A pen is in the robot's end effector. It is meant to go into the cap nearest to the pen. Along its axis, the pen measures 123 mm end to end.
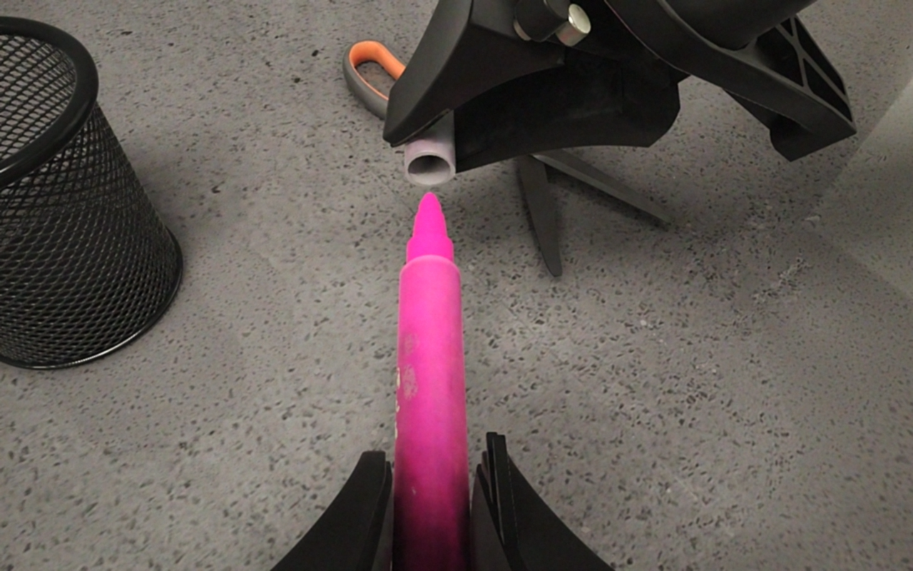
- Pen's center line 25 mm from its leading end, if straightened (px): [430, 272]
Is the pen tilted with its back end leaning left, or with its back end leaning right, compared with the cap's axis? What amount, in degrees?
0°
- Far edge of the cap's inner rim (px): [429, 184]
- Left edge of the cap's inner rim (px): [407, 170]
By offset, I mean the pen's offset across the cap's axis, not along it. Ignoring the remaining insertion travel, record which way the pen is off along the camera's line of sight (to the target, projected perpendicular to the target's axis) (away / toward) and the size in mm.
Toward, 8.1 mm
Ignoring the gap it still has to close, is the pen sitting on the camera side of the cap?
Yes
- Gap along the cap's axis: 16.1 mm
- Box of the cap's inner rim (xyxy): [407, 154, 450, 184]
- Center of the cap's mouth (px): [429, 170]
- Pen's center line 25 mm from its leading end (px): [430, 272]
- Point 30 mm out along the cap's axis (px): [430, 254]
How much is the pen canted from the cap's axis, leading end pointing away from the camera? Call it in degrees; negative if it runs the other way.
0
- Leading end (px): [429, 194]
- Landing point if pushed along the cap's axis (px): [429, 150]
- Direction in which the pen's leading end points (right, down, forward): [-0.03, -0.85, 0.53]
